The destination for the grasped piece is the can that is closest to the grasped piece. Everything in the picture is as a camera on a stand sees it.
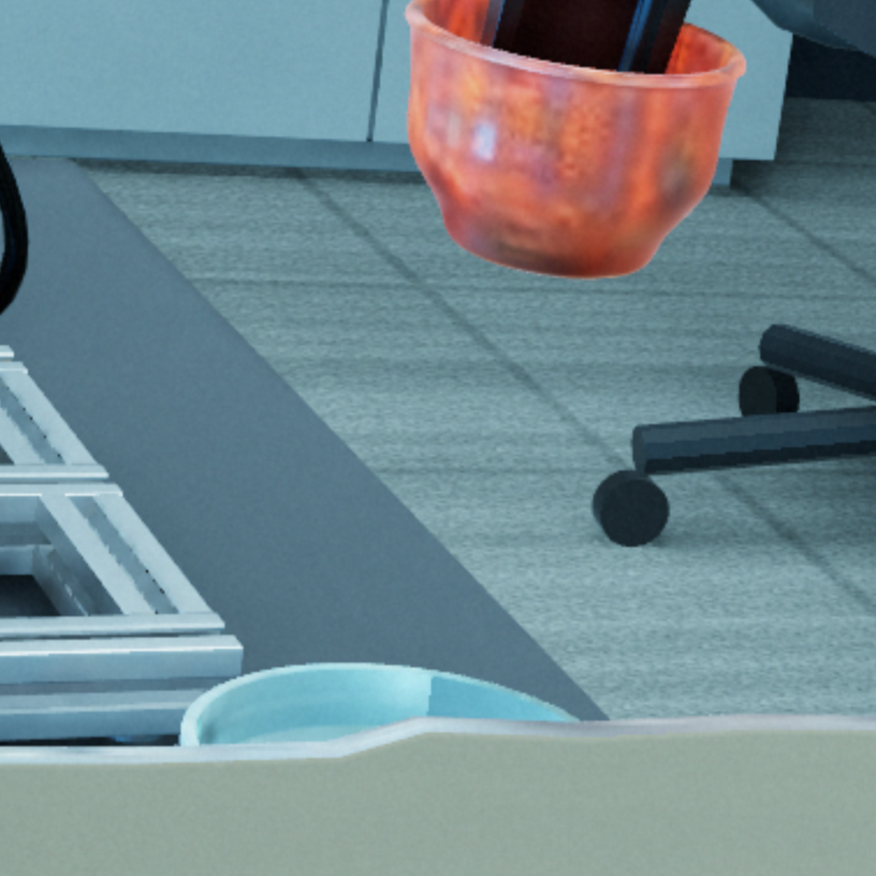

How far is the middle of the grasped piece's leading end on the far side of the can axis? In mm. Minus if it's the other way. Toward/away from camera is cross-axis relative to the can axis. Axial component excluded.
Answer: 5.7
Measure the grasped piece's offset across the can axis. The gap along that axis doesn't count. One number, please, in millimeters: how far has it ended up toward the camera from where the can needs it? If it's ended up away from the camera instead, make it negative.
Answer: -5.7 mm
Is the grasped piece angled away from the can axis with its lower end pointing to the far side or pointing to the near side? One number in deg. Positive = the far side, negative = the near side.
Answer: 0.3
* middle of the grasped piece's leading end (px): (547, 253)
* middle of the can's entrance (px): (403, 745)
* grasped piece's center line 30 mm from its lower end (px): (576, 44)
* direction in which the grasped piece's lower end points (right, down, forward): [-0.18, 0.91, 0.38]
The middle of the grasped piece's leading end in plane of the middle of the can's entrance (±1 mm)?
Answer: no
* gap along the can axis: 74.9 mm
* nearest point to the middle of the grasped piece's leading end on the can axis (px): (462, 252)
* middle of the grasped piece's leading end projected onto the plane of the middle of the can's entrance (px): (484, 740)
